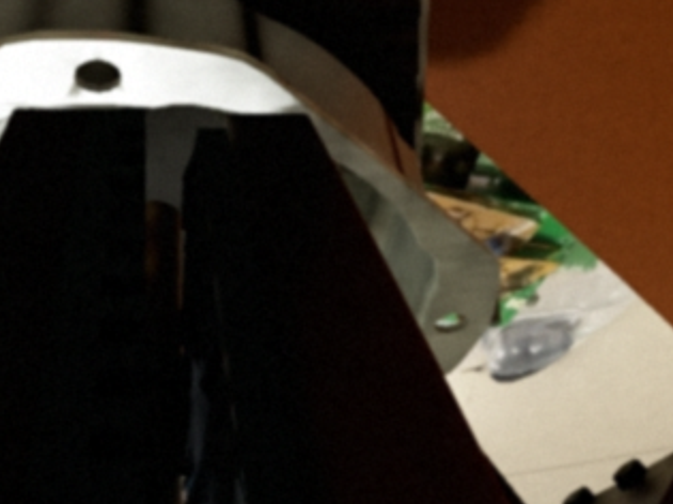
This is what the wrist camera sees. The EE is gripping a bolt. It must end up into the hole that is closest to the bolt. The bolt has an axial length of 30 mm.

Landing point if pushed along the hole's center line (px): (154, 62)
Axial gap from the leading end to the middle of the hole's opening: 17.4 mm
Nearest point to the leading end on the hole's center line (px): (92, 223)
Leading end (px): (155, 210)
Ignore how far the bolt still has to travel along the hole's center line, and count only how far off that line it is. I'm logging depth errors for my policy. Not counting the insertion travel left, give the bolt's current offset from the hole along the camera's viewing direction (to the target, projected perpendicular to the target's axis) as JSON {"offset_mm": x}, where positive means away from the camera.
{"offset_mm": -2.0}
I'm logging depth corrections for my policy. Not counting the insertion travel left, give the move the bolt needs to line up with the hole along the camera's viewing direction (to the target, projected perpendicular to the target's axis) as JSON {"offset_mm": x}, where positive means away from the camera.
{"offset_mm": 2.0}
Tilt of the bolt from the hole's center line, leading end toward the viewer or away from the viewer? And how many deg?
0°
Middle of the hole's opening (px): (98, 76)
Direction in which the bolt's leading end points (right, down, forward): [0.01, -0.72, 0.69]
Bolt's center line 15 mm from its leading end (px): (154, 370)
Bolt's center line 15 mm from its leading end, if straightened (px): (156, 369)
